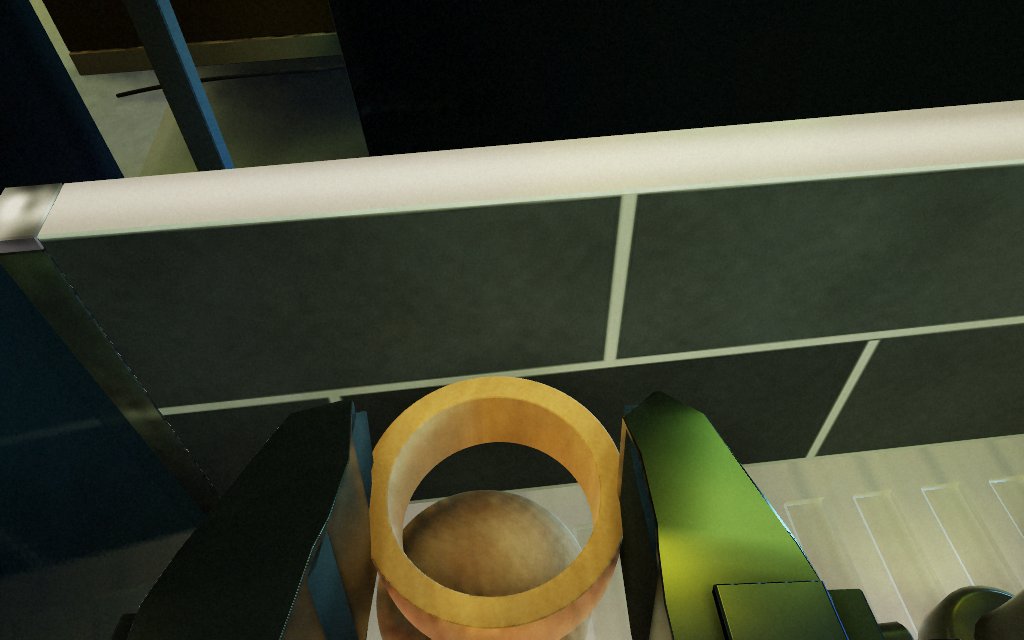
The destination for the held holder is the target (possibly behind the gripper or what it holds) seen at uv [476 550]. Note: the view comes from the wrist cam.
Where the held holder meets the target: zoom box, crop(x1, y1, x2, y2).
crop(350, 270, 720, 640)
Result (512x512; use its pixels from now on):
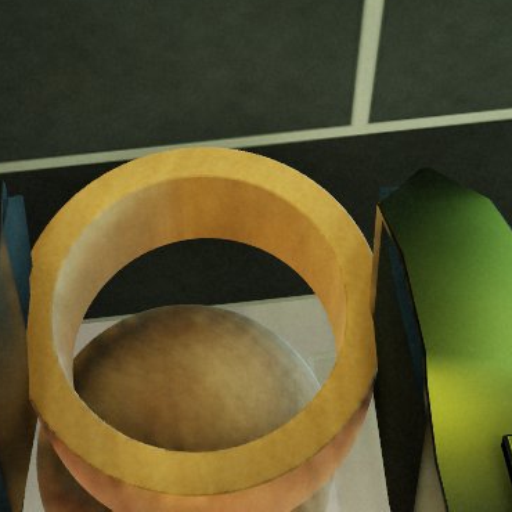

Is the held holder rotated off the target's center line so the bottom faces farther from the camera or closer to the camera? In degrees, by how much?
3° farther

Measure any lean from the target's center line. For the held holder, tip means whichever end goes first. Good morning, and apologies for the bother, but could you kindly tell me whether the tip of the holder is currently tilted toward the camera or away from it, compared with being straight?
Away

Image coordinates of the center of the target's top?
(174, 388)

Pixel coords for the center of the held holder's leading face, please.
(204, 355)

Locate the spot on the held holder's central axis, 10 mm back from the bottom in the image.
(201, 321)

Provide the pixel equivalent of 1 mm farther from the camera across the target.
7.5

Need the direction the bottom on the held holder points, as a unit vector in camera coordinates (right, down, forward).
[0.02, 0.62, 0.78]

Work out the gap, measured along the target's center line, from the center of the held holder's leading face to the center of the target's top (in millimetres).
7.8

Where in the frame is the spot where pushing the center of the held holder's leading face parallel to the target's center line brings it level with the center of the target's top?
(207, 382)
